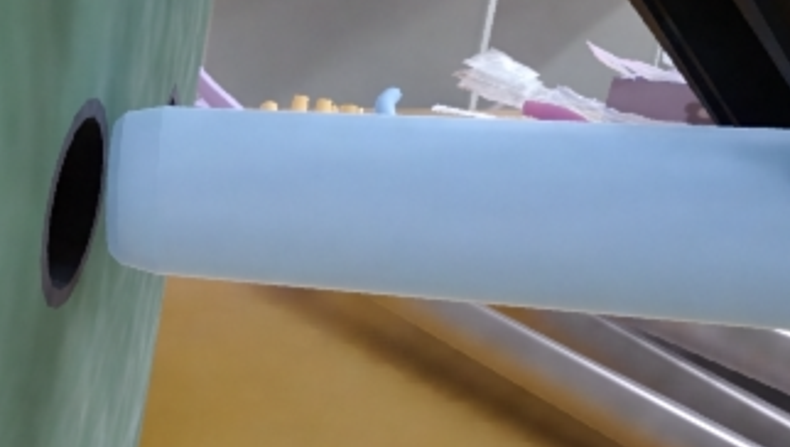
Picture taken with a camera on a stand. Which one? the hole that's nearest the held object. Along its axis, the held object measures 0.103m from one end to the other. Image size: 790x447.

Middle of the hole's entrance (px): (77, 203)
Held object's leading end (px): (113, 186)
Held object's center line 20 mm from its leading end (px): (396, 204)
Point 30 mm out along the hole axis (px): (518, 294)
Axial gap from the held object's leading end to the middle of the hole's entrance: 2.4 mm
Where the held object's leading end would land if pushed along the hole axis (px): (83, 181)
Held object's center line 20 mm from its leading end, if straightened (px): (395, 242)
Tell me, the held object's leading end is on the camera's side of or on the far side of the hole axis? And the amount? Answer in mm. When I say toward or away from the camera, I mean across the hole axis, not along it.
0.7 mm to the far side
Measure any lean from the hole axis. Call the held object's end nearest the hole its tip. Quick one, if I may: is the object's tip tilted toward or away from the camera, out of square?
Toward
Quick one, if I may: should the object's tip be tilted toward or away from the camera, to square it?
Away
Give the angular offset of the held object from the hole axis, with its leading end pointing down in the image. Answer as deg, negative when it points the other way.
8
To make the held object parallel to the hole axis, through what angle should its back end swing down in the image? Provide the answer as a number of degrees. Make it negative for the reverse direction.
8
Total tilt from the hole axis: 10°
